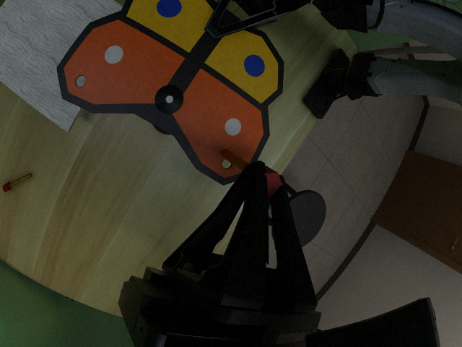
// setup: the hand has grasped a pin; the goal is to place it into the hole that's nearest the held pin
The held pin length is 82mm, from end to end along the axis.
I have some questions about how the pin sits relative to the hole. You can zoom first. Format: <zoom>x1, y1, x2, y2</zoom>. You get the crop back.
<zoom>180, 90, 280, 190</zoom>
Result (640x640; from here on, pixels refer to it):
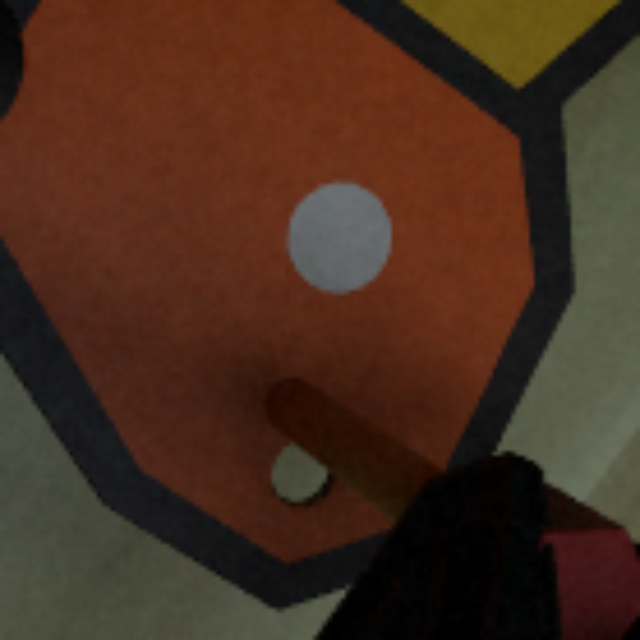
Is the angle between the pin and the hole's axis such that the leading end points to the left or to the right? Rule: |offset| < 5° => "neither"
neither
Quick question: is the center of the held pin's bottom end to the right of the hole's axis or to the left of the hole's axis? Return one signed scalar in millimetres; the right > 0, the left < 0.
-3.6
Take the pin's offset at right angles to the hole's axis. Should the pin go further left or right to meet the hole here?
right
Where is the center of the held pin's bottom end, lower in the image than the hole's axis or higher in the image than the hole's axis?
higher
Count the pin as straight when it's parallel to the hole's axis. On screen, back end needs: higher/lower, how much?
Higher, 1.8°
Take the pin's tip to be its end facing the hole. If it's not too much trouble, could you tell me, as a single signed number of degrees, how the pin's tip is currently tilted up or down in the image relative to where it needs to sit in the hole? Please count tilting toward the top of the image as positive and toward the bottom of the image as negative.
+1.8°
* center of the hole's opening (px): (303, 473)
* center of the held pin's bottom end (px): (288, 402)
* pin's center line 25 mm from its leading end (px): (350, 447)
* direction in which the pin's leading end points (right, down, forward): [-0.34, -0.31, 0.89]
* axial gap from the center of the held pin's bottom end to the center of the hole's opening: 3.7 mm
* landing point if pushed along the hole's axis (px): (279, 397)
